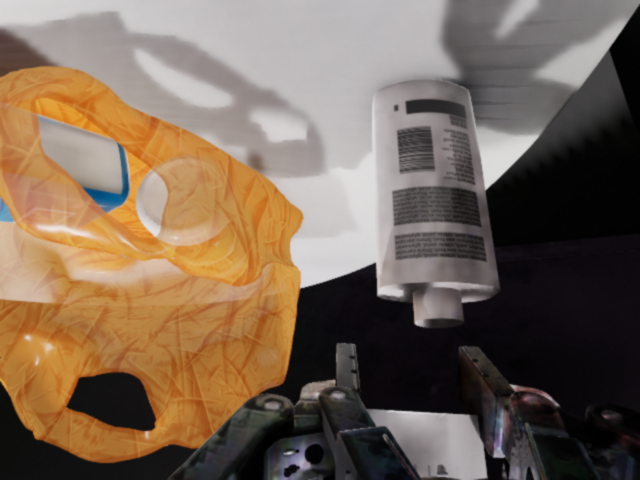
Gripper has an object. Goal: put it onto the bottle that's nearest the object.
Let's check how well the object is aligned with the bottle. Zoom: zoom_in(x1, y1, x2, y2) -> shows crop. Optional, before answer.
zoom_in(280, 230, 530, 480)
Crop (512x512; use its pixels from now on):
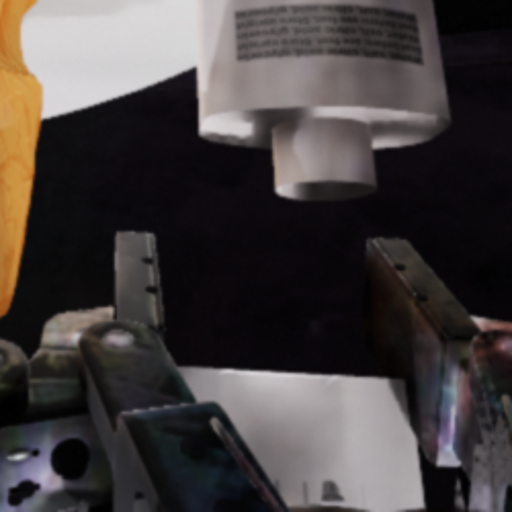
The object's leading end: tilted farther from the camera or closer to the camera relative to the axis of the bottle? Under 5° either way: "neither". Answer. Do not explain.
neither
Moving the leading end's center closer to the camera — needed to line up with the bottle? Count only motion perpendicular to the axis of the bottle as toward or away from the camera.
Yes
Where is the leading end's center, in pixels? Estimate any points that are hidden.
(270, 373)
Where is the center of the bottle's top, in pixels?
(325, 191)
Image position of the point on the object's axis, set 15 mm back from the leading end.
(274, 470)
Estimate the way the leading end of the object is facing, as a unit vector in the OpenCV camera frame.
[0.05, -0.91, 0.42]
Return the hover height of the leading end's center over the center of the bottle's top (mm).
31.3 mm
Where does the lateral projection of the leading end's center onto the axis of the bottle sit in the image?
(342, 375)
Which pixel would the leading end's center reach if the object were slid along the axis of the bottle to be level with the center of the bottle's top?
(260, 196)
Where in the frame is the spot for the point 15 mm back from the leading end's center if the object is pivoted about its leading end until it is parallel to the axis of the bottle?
(275, 469)
